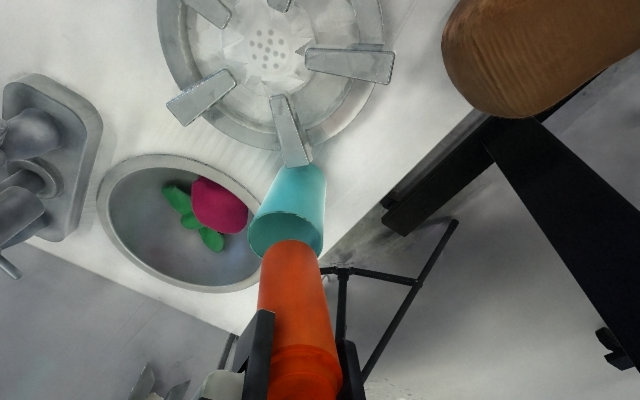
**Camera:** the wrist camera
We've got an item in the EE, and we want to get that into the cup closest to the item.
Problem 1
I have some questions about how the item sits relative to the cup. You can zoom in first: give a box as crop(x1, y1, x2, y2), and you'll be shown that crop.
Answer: crop(150, 100, 450, 400)
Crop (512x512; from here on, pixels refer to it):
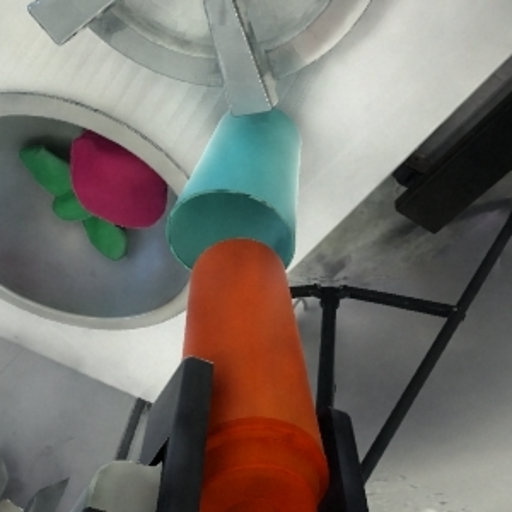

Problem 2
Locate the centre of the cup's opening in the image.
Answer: [229, 241]

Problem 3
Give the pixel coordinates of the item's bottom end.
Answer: [238, 279]

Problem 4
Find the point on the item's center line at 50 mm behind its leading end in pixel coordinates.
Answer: [243, 377]

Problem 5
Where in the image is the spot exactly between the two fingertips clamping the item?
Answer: [251, 408]

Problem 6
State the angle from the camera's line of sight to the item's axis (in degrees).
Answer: 31°

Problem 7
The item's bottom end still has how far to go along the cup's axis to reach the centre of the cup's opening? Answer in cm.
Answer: 0.95 cm

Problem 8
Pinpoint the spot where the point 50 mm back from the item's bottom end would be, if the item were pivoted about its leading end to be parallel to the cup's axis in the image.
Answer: [206, 410]

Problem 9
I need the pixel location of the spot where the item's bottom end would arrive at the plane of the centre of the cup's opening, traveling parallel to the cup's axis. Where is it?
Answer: [243, 259]

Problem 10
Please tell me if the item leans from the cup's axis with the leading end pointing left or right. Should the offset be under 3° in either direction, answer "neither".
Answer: Left

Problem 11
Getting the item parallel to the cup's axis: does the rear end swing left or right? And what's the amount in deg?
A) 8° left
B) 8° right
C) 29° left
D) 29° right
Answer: A

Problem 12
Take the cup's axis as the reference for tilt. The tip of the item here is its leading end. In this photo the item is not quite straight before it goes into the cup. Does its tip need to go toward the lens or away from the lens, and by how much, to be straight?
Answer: Toward the lens, 18°

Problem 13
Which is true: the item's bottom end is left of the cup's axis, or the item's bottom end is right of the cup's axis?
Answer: Right

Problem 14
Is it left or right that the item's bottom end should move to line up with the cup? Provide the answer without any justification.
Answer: Left

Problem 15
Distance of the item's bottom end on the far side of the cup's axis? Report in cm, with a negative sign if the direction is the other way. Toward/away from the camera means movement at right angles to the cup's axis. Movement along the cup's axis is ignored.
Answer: 0.73

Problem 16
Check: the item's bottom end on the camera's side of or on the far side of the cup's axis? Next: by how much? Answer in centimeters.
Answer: Far side, 0.73 cm
